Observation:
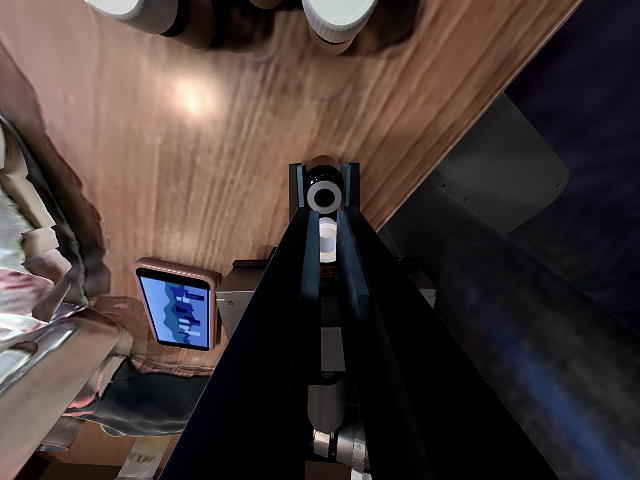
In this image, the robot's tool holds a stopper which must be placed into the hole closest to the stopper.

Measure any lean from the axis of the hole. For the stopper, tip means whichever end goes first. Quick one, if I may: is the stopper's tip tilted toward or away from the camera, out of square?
Away
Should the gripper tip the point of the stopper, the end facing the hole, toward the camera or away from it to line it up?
Toward the camera
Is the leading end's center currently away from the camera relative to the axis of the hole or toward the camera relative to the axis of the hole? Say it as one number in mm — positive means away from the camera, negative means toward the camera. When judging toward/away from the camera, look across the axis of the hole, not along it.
-0.1
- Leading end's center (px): (325, 228)
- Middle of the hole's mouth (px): (324, 198)
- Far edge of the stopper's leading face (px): (325, 238)
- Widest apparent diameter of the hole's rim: 20 px
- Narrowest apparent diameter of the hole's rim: 19 px
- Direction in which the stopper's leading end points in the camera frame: [-0.01, -0.52, 0.85]
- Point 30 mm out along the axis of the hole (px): (326, 228)
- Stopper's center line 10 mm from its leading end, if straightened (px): (325, 242)
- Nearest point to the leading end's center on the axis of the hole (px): (326, 228)
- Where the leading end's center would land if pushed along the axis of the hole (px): (324, 198)
